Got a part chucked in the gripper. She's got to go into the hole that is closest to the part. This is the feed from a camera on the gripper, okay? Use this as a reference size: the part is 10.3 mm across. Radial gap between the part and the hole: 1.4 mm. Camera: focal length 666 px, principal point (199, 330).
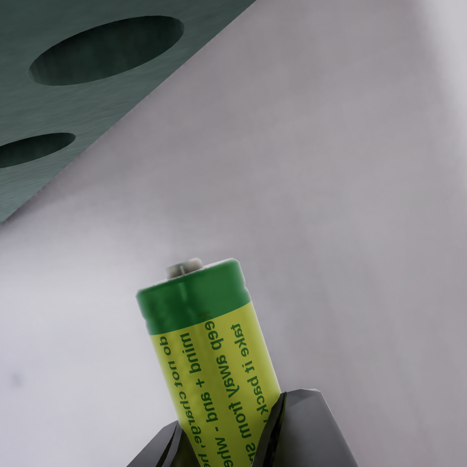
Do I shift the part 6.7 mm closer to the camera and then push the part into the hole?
Yes. It's already straight, so go ahead.
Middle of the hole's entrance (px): (107, 53)
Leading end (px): (181, 262)
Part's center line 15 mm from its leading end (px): (231, 410)
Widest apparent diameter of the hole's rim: 163 px
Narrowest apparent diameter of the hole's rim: 52 px
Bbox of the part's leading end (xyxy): [130, 245, 233, 280]
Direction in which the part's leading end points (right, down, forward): [-0.32, -0.94, -0.13]
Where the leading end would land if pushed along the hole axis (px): (120, 73)
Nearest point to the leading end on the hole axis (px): (175, 265)
